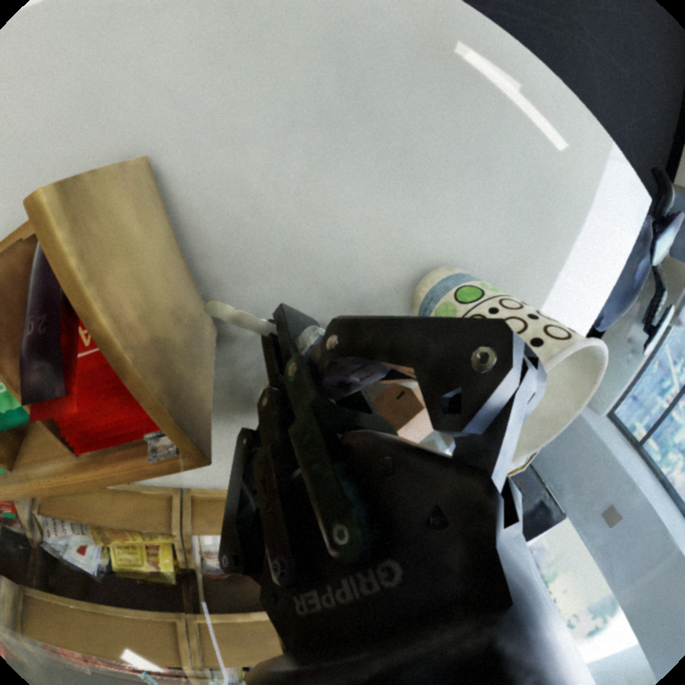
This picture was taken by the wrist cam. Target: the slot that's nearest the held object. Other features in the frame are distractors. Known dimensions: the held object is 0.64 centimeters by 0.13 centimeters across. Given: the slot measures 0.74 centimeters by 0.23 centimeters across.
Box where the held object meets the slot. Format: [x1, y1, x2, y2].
[370, 350, 470, 450]
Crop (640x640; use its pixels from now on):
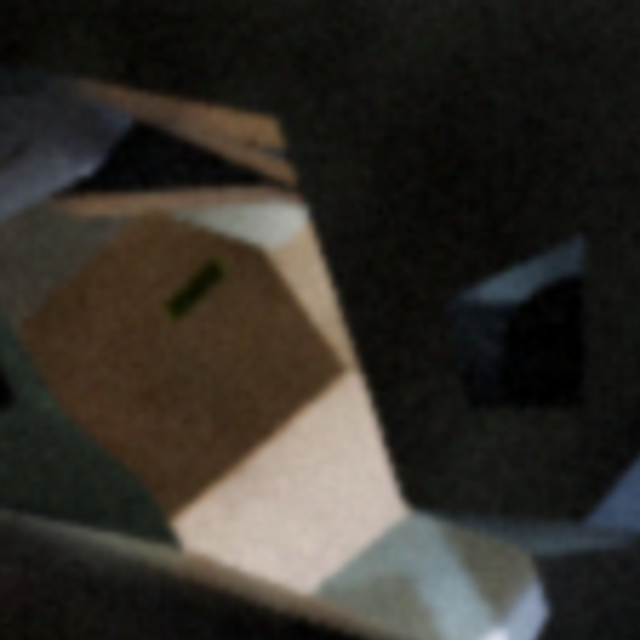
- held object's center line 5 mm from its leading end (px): [270, 216]
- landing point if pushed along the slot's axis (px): [303, 228]
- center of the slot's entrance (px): [194, 290]
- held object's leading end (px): [297, 226]
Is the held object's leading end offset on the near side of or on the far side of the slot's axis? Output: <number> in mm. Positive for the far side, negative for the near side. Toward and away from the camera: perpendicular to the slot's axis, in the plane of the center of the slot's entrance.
-9.8
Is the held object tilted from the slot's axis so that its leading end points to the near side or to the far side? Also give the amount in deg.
Can't tell exactly from this view: somewhere between 24° to the near side and 4° to the far side. I'd look again from closer, or from another side.
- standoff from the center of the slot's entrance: 1.2 mm
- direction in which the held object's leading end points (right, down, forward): [0.71, 0.30, 0.64]
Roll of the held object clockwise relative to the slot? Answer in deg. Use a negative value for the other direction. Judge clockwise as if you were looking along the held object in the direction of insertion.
-8
